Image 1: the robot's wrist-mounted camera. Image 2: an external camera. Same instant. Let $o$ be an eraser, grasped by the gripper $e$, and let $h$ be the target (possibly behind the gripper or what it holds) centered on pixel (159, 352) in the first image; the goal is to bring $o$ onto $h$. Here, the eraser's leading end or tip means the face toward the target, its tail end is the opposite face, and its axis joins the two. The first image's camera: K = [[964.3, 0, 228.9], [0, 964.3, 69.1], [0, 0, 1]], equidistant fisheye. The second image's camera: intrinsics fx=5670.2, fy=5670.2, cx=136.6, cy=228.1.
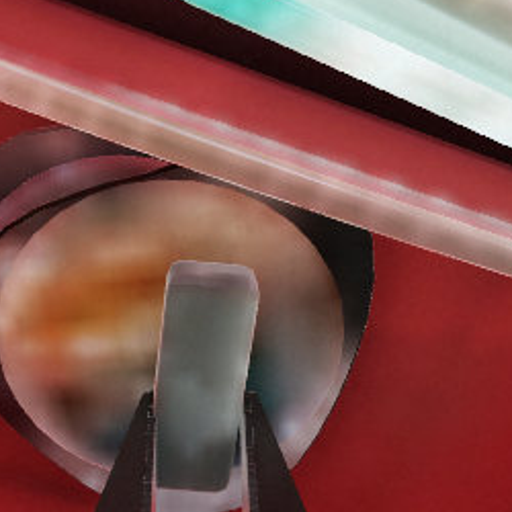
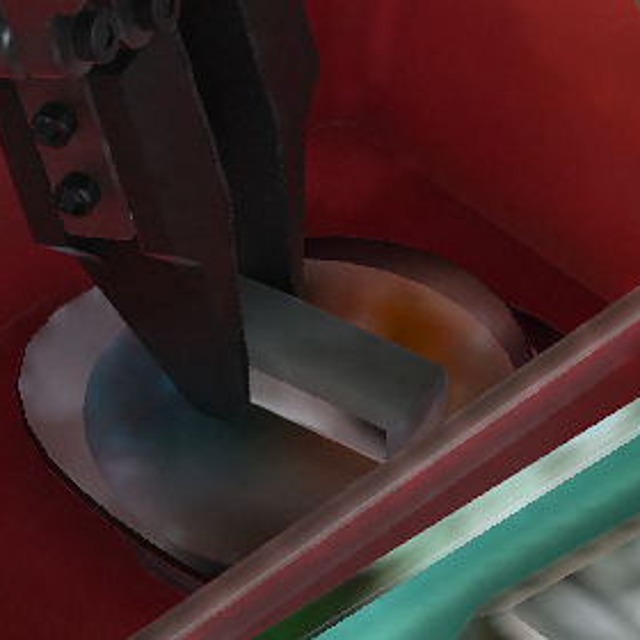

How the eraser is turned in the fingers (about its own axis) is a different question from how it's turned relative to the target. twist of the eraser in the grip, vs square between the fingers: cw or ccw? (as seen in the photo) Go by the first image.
cw
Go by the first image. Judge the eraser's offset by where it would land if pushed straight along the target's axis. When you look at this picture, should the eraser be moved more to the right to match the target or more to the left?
left
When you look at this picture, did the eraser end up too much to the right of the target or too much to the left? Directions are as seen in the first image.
right
